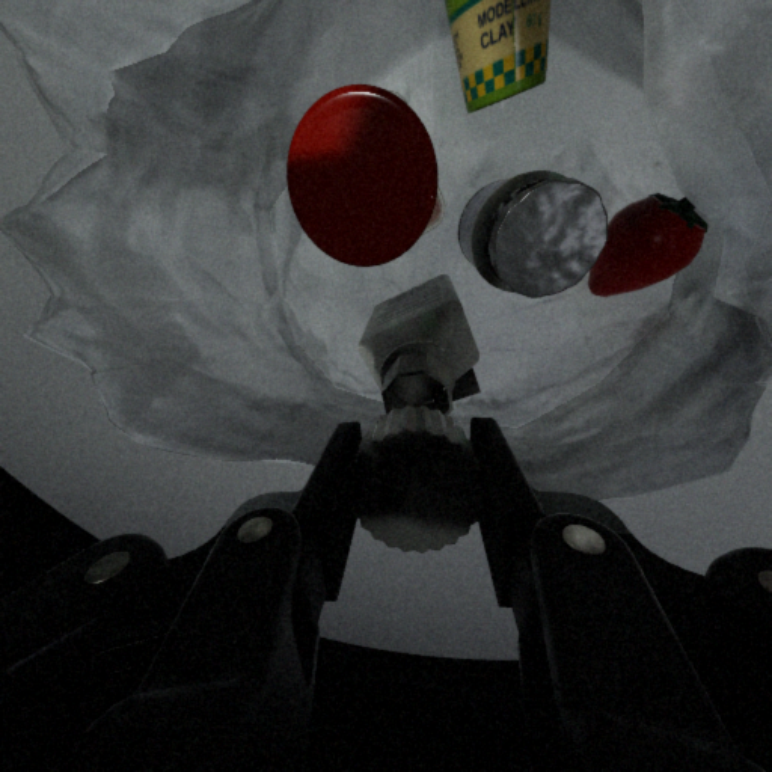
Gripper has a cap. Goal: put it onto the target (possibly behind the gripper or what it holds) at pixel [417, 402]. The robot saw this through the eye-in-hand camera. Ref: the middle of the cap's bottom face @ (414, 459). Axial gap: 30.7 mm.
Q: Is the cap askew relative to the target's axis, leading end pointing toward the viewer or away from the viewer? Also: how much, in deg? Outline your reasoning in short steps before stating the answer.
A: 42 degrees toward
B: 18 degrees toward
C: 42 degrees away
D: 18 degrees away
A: Leading end at (414, 459)
10 mm back along its center line: (414, 476)
If it were straight, that would be at (414, 486)
The difference has a component of 8.5 px toward the viewer
At about 2.71 px/mm, that's 8.5 / 2.71 = 3.1 mm
Its tail end leans asin(3.1 / 10) = 18° that way, so its leading end points away from the viewer
Answer: D

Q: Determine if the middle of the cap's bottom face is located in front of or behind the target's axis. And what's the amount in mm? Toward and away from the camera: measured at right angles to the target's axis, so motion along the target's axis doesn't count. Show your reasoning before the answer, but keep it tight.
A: Leading end at (414, 459), target at (417, 402)
Gap along the axis ≈ 30.7 mm
Pushed straight on, it lands at (415, 401)
Its miss has a component of 0.5 px toward the viewer
Scale that way ≈ 2.23 px/mm
Offset = 0.5 / 2.23 = 0.2 mm
Answer: in front, 0.2 mm

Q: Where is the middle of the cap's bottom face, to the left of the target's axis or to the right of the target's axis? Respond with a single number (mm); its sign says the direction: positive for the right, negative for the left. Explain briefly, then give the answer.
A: Leading end at (414, 459), target at (417, 402)
Gap along the axis ≈ 30.7 mm
Pushed straight on, it lands at (415, 401)
Its miss has a component of 1.8 px to the left
Scale that way ≈ 2.67 px/mm
Offset = 1.8 / 2.67 = 0.7 mm
Answer: -0.7

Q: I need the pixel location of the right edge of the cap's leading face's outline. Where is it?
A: (473, 461)

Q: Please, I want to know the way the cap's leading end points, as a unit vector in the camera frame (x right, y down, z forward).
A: [0.09, -0.21, 0.97]

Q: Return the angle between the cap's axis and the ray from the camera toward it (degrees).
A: 25 degrees

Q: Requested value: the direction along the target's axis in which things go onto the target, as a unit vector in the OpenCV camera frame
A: [0.09, -0.50, 0.86]
